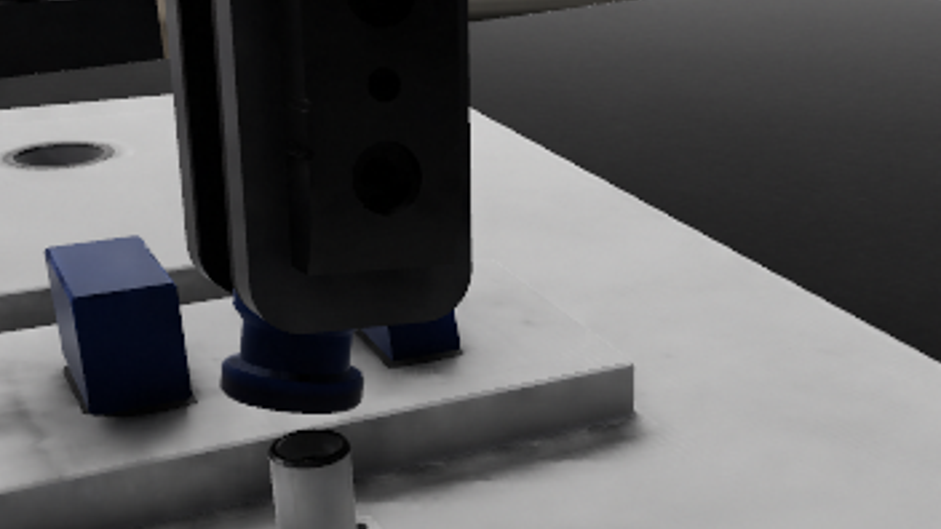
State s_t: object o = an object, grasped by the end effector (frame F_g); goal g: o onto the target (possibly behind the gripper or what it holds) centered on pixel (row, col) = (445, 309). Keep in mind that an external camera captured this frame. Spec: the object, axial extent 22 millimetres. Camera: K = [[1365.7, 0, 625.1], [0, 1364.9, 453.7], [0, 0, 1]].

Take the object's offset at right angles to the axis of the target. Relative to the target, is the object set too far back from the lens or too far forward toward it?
Too far back from the lens, 2.7 mm.

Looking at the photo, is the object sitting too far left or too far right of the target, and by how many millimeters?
Too far left, 1.3 mm

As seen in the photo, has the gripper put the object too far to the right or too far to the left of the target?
It has put it too far to the left.

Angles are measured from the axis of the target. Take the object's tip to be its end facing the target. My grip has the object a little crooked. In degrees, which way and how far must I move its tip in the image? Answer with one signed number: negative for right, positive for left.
-11°

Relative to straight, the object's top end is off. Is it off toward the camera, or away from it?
away

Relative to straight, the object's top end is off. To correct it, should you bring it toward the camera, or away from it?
toward

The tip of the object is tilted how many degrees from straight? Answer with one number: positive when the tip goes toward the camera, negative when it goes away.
+11°
